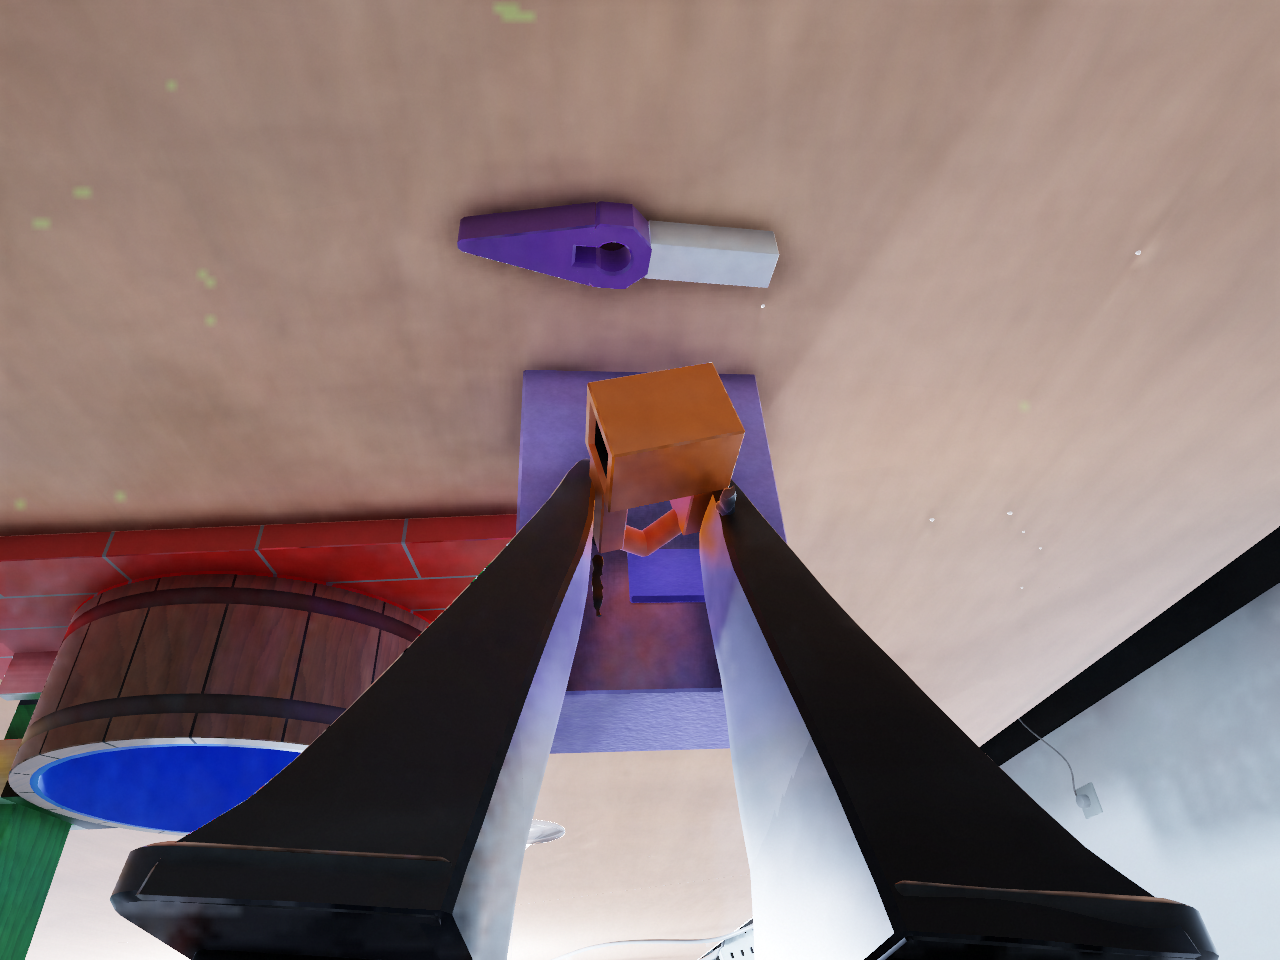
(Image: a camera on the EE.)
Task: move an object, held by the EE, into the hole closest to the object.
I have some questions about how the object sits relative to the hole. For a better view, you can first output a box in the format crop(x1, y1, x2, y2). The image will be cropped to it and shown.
crop(440, 310, 860, 730)
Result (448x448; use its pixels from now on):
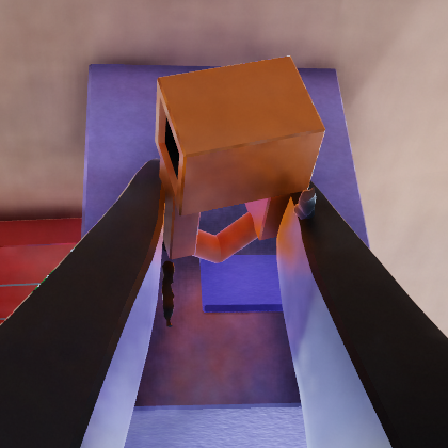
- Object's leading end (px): (216, 255)
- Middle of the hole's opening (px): (265, 282)
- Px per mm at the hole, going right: 5.7
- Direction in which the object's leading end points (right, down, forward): [-0.08, 0.58, 0.81]
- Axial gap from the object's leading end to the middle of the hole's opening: 0.0043 m
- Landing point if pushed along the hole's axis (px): (213, 267)
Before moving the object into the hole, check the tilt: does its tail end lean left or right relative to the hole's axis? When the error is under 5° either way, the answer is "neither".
neither
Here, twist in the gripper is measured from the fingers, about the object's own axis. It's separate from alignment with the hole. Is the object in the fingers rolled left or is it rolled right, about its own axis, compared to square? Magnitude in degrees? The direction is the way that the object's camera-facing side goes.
19° right
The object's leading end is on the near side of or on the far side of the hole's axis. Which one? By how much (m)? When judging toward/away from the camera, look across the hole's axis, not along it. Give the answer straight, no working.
0.0005 m to the far side
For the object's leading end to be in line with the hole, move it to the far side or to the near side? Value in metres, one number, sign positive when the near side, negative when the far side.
+0.0005
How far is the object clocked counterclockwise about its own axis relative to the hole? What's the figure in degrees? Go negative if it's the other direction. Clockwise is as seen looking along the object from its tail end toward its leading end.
+14
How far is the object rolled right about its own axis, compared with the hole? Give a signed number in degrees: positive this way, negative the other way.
+14
